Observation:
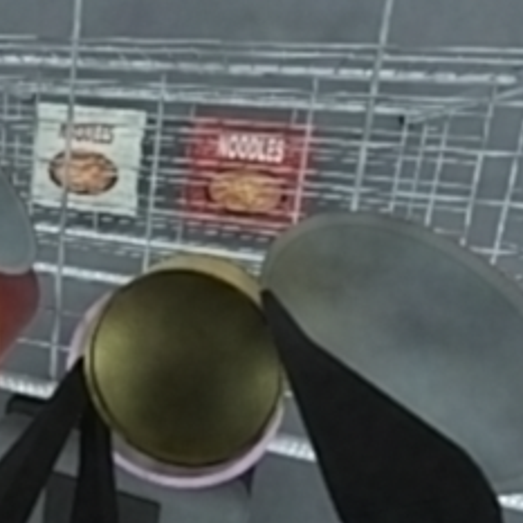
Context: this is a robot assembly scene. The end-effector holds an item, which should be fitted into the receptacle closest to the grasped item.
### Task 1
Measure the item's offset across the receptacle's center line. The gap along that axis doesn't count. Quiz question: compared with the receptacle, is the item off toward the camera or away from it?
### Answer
Toward it
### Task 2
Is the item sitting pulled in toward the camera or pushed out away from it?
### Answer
Pulled in toward the camera, 31 mm.
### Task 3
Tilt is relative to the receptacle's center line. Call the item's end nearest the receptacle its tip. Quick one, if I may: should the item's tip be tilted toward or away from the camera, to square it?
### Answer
Toward
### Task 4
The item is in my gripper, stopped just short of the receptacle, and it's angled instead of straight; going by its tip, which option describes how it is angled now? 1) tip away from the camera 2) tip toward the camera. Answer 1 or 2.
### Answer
1
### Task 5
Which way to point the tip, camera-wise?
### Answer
Toward the camera.
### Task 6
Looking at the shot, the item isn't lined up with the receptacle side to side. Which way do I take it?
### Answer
Left
